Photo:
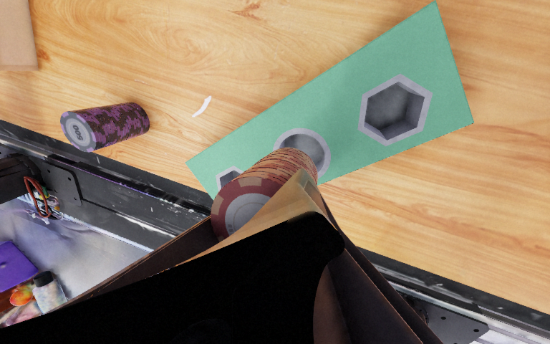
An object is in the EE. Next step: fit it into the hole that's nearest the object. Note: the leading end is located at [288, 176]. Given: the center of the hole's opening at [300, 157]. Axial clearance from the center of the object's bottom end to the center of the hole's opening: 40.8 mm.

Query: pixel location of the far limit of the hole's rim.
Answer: [292, 176]

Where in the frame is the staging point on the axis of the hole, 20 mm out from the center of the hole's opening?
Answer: [296, 166]

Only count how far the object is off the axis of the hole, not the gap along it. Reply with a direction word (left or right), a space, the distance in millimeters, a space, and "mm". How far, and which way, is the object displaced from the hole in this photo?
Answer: left 3 mm

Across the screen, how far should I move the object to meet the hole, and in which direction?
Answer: 3 mm to the right

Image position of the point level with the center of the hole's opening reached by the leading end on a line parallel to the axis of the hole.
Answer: [297, 154]

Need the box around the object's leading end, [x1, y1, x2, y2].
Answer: [260, 147, 317, 203]

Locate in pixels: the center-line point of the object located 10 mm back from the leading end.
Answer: [285, 180]

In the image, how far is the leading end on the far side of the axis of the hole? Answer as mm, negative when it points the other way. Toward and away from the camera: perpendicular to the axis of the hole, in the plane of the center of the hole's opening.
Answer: -1

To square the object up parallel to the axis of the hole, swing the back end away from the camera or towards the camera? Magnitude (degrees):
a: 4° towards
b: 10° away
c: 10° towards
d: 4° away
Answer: b

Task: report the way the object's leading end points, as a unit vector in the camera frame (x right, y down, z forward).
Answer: [0.24, -0.27, 0.93]
